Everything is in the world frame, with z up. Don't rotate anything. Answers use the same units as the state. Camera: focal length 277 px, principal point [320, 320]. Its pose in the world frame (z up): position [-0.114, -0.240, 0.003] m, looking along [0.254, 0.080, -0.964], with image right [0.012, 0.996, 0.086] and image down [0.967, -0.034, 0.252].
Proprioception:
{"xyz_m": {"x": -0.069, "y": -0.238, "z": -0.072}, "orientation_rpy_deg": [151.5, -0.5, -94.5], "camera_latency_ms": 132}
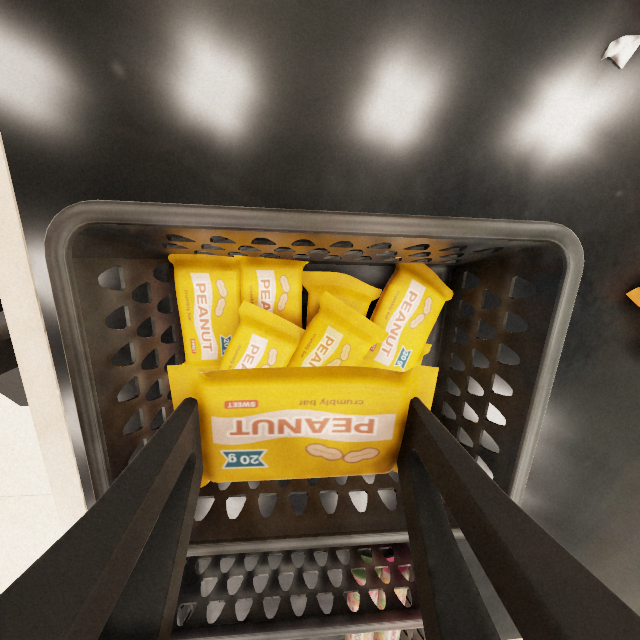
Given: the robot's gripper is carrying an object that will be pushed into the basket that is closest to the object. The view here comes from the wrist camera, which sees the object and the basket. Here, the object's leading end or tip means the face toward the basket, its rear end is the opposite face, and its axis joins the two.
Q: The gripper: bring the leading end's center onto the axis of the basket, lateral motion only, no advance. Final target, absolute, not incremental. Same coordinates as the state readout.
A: {"x": -0.053, "y": -0.227, "z": -0.072}
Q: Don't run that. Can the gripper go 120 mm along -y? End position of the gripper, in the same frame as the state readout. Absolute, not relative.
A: {"x": -0.069, "y": -0.358, "z": -0.072}
